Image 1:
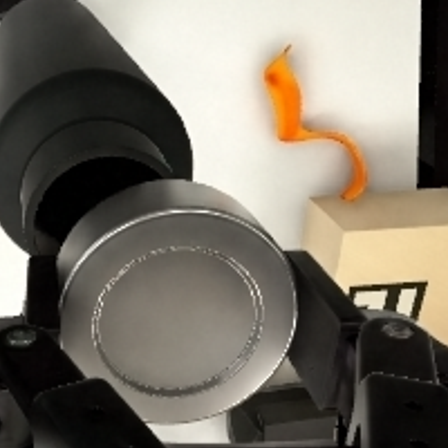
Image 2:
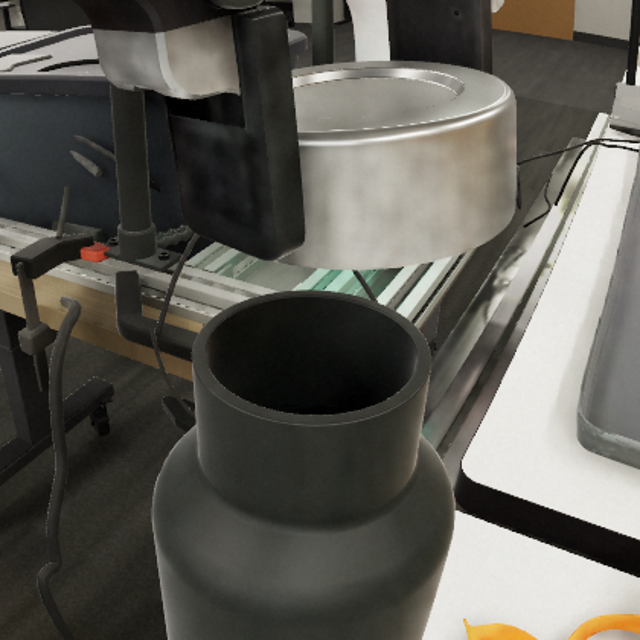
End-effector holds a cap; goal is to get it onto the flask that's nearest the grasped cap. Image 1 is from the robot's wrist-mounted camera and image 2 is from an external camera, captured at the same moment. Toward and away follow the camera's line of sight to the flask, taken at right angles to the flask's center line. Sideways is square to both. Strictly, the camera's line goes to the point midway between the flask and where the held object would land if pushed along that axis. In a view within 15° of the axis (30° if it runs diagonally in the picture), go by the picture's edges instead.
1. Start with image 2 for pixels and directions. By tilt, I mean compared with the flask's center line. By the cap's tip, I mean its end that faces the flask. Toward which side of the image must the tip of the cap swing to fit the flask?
Left

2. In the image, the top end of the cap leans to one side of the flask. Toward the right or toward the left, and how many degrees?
Toward the left, 5°

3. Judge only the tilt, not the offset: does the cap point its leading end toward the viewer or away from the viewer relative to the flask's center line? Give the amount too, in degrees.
Toward, 1°

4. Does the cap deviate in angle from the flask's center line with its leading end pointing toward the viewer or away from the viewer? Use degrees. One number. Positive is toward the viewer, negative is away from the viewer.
1

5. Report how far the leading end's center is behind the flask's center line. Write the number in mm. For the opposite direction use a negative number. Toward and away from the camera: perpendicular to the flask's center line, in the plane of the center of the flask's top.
6

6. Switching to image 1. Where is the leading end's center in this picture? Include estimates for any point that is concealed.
(162, 286)

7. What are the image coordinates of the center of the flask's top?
(106, 228)

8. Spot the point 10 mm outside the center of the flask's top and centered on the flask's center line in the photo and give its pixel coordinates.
(111, 243)

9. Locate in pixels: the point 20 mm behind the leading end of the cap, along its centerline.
(176, 322)

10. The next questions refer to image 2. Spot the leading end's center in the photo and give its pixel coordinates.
(364, 203)

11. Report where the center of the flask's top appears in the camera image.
(312, 347)

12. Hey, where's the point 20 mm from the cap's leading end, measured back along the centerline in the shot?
(356, 99)

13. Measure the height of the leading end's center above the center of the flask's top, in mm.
29 mm

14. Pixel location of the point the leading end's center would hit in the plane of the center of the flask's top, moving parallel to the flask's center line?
(358, 334)

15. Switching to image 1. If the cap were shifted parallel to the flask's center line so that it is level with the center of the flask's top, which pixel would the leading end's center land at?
(141, 238)

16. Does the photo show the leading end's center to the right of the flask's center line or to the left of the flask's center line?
Right

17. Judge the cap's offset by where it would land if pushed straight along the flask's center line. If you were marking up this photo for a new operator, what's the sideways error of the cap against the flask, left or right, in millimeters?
Right, 8 mm
